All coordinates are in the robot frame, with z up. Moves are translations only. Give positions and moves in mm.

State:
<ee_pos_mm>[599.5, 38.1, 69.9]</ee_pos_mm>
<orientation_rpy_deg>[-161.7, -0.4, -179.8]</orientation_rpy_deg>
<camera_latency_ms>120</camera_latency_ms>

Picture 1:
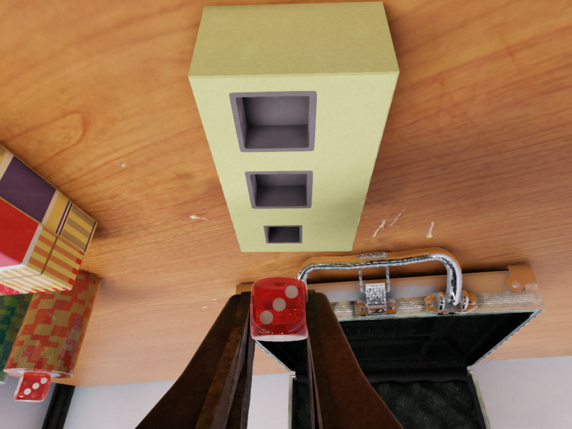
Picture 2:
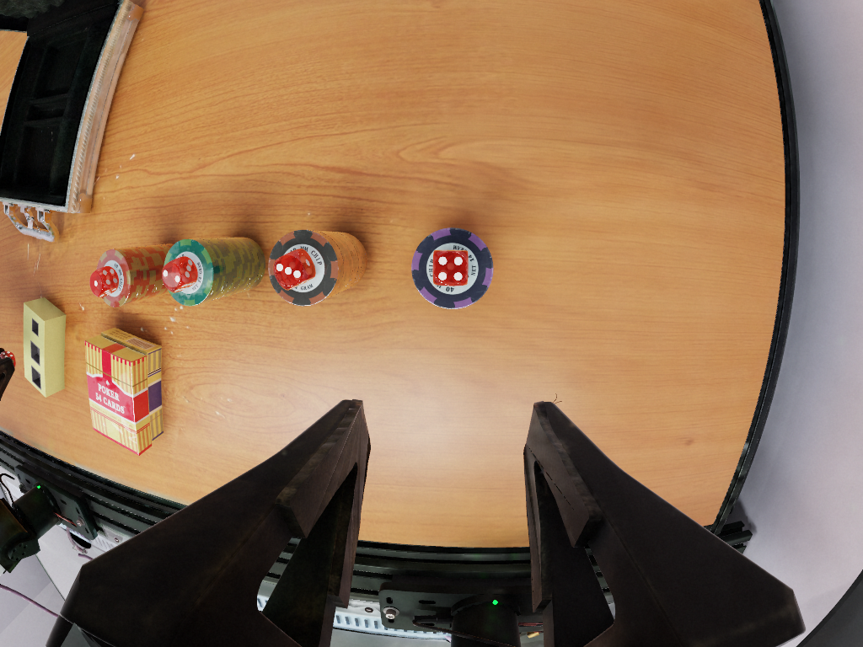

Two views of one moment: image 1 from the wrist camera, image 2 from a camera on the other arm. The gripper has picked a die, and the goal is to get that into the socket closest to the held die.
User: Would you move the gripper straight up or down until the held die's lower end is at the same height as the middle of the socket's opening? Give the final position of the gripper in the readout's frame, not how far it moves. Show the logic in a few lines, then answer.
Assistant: Now at [599.5, 38.1, 69.9]
Move by [0.0, 0.0, -32.8]
x: 599.5 + 0.0 = 599.5
y: 38.1 + 0.0 = 38.1
z: 69.9 - 32.8 = 37.1
=> [599.5, 38.1, 37.1]
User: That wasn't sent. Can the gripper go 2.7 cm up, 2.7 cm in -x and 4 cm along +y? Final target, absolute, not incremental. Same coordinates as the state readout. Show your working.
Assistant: Now at [599.5, 38.1, 69.9]
Move by [-27.0, 40.0, 27.0]
x: 599.5 - 27.0 = 572.5
y: 38.1 + 40.0 = 78.1
z: 69.9 + 27.0 = 96.9
=> [572.5, 78.1, 96.9]
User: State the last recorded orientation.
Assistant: [-161.7, -0.4, -179.8]
